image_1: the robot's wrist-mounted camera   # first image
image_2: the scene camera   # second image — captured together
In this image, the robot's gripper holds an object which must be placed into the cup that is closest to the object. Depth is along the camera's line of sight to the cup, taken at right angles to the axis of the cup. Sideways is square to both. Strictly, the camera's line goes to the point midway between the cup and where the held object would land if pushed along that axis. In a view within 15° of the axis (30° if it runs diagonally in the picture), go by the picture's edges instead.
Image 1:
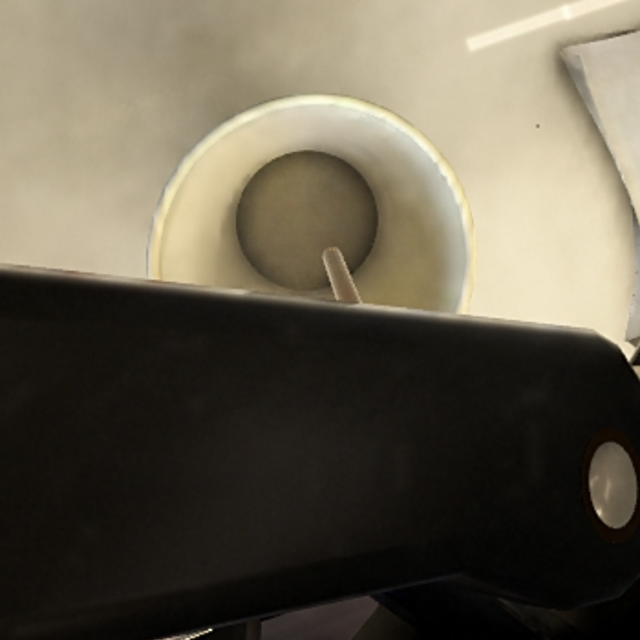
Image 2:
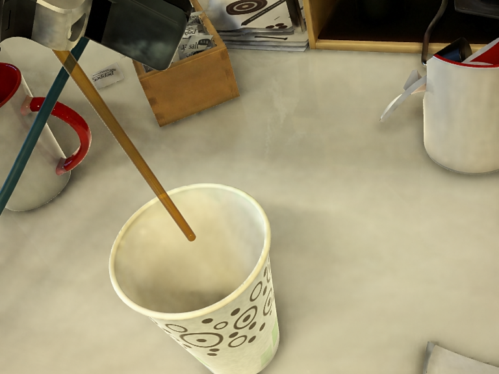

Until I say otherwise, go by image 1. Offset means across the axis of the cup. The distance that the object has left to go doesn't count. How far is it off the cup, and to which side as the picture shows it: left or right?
4.1 mm to the right
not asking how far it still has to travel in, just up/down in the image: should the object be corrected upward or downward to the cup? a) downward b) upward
a
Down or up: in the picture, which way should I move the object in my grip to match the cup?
down
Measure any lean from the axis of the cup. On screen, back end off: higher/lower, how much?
Lower, 6.7°
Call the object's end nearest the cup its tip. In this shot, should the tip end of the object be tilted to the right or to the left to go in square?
It should be tilted to the right.
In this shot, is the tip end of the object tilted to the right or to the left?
It's tilted to the left.
